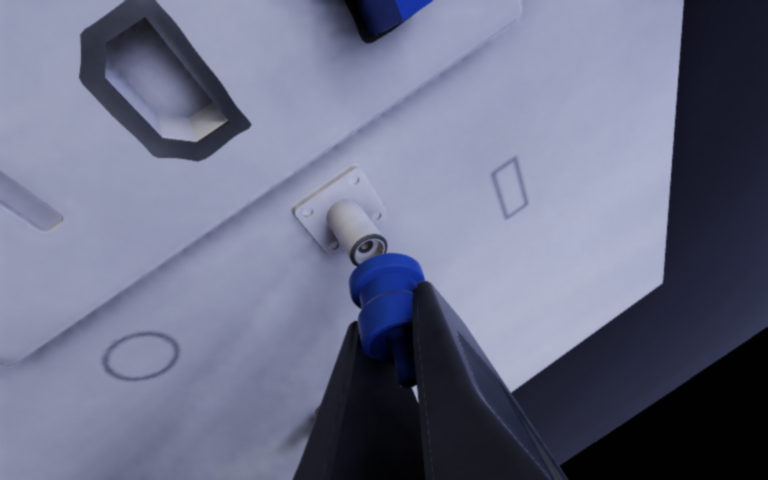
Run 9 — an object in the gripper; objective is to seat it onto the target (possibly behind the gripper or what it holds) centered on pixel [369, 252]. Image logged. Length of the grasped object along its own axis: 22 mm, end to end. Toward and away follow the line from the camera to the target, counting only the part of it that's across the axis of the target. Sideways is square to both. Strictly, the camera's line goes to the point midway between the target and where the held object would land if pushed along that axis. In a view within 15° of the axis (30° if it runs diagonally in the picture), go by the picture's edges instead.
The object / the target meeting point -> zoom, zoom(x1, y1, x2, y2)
zoom(300, 180, 560, 440)
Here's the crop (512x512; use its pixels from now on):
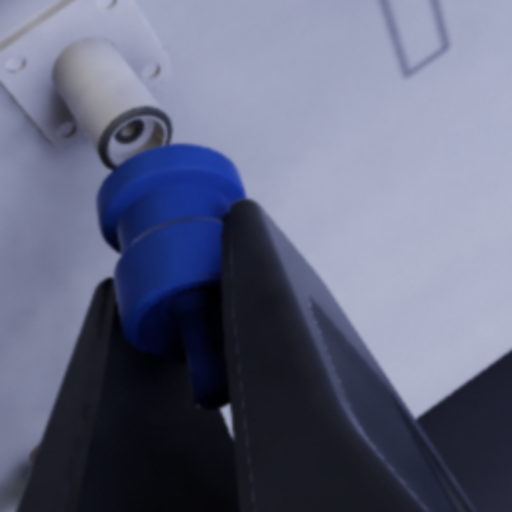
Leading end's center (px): (168,192)

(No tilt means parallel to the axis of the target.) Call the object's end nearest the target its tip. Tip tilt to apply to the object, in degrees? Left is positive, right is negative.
+16°

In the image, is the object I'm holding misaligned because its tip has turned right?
Yes

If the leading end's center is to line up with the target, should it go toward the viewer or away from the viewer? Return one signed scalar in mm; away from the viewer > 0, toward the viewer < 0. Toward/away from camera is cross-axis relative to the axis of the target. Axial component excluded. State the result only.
2.2

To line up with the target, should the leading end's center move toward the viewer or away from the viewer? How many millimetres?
2.2 mm away
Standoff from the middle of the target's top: 10.1 mm
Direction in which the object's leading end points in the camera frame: [-0.17, -0.68, 0.71]
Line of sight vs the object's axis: 49°
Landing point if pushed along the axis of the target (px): (126,132)
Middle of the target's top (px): (137,142)
